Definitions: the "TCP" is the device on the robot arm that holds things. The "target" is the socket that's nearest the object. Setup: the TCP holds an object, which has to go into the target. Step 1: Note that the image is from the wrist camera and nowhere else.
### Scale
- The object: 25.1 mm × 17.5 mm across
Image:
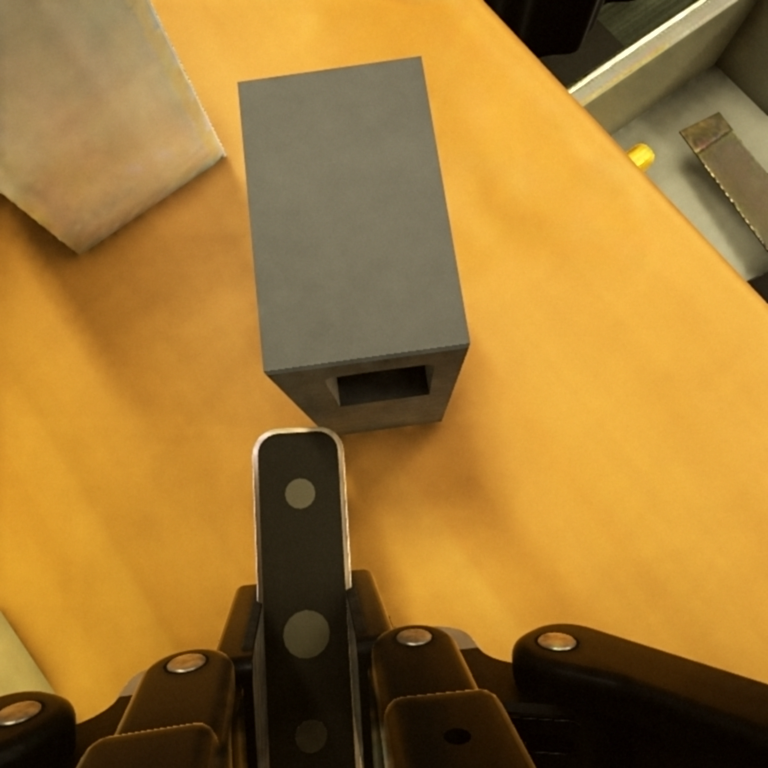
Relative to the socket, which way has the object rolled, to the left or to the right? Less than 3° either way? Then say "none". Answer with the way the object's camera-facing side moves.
Right
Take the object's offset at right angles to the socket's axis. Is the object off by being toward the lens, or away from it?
Away from the lens, 17.0 mm.
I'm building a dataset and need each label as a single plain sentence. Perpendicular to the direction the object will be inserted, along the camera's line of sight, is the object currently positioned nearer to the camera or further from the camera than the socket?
It is positioned further from the camera.
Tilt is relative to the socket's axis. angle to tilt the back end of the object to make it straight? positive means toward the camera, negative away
+5.1°
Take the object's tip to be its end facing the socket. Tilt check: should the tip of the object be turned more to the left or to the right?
left
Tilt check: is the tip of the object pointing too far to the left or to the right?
right
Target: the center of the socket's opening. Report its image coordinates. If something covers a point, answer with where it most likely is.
(382, 387)
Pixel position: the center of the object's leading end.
(298, 430)
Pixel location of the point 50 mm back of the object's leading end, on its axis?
(310, 680)
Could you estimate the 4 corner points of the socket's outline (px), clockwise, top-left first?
(322, 378), (435, 363), (429, 394), (340, 406)
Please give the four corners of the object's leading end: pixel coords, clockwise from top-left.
(258, 428), (335, 424), (331, 432), (267, 436)
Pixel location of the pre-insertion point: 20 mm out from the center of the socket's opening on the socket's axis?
(396, 494)
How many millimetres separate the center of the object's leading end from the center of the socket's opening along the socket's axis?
3.5 mm
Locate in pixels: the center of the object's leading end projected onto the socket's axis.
(384, 405)
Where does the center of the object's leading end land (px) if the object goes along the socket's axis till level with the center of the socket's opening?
(296, 414)
